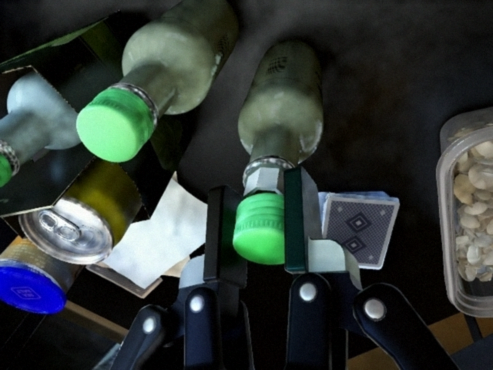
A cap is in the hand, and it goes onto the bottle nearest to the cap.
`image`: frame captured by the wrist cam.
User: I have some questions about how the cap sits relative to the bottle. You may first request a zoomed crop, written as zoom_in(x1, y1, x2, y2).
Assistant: zoom_in(180, 100, 320, 240)
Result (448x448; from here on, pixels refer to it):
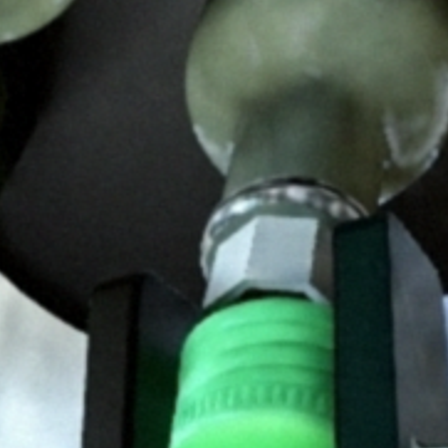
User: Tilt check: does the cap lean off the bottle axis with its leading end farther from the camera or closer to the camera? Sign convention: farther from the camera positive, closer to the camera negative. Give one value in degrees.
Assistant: -12
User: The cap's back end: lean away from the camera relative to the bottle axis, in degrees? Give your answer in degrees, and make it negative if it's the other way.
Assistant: +12
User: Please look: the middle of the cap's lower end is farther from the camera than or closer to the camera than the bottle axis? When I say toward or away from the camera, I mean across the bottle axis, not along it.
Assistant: Closer
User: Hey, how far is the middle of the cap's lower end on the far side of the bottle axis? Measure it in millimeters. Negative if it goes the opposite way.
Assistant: -3.9
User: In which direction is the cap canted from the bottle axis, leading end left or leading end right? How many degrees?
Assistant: Left, 3°
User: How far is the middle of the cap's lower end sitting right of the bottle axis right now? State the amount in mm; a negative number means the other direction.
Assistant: +2.0
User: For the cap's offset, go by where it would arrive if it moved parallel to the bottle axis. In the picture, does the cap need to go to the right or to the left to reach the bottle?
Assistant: It needs to go to the left.
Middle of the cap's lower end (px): (289, 356)
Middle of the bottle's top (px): (275, 339)
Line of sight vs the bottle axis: 41°
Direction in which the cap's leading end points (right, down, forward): [0.12, -0.76, 0.64]
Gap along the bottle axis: 7.1 mm
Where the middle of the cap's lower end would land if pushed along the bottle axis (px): (295, 319)
